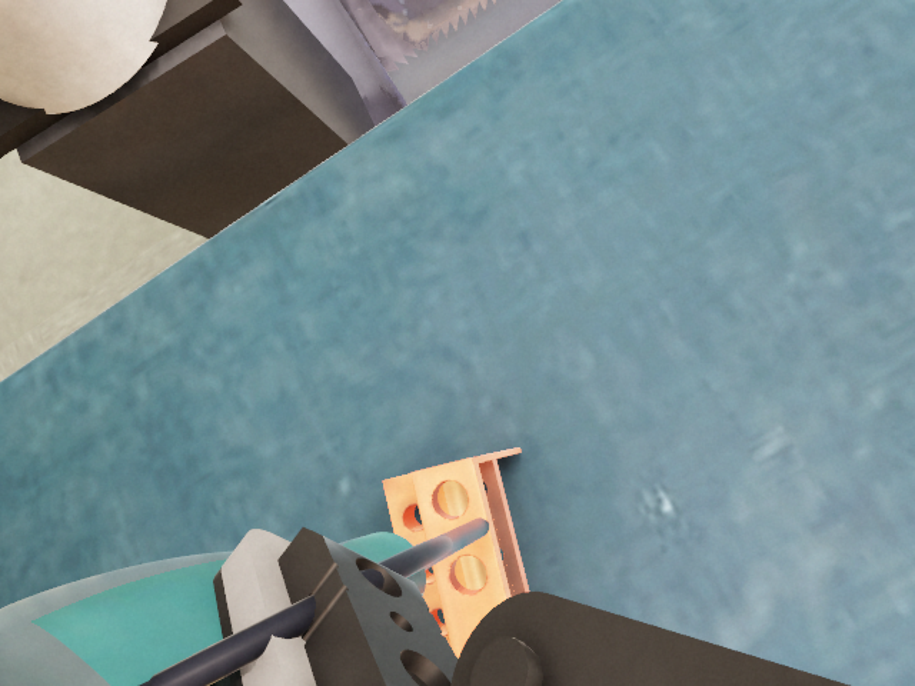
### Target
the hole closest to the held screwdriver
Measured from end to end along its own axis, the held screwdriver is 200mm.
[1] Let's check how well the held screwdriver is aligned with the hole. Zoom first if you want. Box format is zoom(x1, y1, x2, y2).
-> zoom(410, 470, 580, 640)
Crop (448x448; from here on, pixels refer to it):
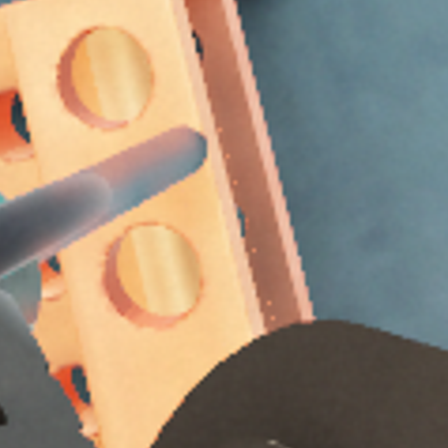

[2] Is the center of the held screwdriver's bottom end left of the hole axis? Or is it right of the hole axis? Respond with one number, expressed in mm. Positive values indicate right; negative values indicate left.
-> 14.3

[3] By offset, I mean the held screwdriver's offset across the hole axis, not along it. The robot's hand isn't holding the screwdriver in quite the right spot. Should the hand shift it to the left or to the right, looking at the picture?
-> It should shift it to the left.

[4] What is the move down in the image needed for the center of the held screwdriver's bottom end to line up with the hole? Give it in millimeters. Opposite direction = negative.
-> -6.4

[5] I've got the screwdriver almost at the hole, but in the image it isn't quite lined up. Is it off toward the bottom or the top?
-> bottom

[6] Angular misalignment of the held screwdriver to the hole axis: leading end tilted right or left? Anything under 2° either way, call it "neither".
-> neither
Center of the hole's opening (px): (103, 78)
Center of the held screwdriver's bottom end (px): (200, 141)
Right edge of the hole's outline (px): (151, 79)
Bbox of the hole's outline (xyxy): [56, 28, 151, 128]
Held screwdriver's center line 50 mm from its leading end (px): (86, 200)
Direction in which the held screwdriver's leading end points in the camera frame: [0.26, 0.11, 0.96]
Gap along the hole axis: 8.9 mm
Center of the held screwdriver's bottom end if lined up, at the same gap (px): (85, 85)
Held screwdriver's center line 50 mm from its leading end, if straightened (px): (95, 207)
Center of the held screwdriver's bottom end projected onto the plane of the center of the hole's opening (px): (214, 132)
